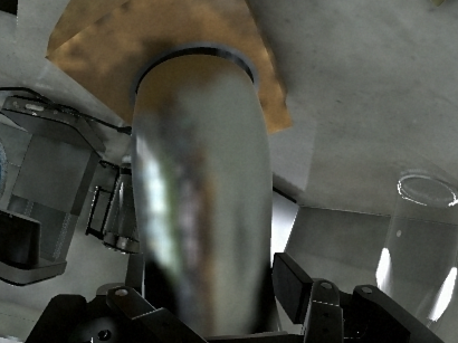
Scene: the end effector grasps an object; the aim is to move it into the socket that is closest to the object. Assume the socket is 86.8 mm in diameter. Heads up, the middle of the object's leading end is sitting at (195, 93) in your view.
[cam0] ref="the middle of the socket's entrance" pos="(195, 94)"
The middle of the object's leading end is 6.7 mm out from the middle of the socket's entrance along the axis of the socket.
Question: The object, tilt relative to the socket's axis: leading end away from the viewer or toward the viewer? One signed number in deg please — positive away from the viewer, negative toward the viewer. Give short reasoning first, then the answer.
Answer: Leading end at (195, 93)
50 mm back along its center line: (200, 154)
If it were straight, that would be at (209, 150)
The difference has a component of 2.6 px away from the viewer
At about 0.89 px/mm, that's 2.6 / 0.89 = 2.9 mm
Its tail end leans asin(2.9 / 50) = 3° that way, so its leading end points toward the viewer
Answer: -3

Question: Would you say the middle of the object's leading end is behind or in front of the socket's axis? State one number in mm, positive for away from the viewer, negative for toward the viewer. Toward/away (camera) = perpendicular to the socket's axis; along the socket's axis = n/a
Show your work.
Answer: Leading end at (195, 93), socket at (195, 94)
Gap along the axis ≈ 6.7 mm
Pushed straight in, it lands at (194, 86)
Its miss has a component of 7.8 px toward the viewer
Scale that way ≈ 0.96 px/mm
Offset = 7.8 / 0.96 = 8.1 mm
Answer: -8.1

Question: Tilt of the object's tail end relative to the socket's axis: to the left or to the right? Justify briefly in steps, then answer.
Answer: Leading end at (195, 93)
50 mm back along its center line: (200, 154)
If it were straight, that would be at (209, 150)
The difference has a component of 9.9 px to the left
At about 1.63 px/mm, that's 9.9 / 1.63 = 6.1 mm
Its tail end leans asin(6.1 / 50) = 7° that way, so its leading end points to the right
Answer: left
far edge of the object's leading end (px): (203, 123)
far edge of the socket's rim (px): (204, 129)
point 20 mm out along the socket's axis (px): (200, 114)
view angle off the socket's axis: 46 degrees
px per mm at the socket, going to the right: 1.4
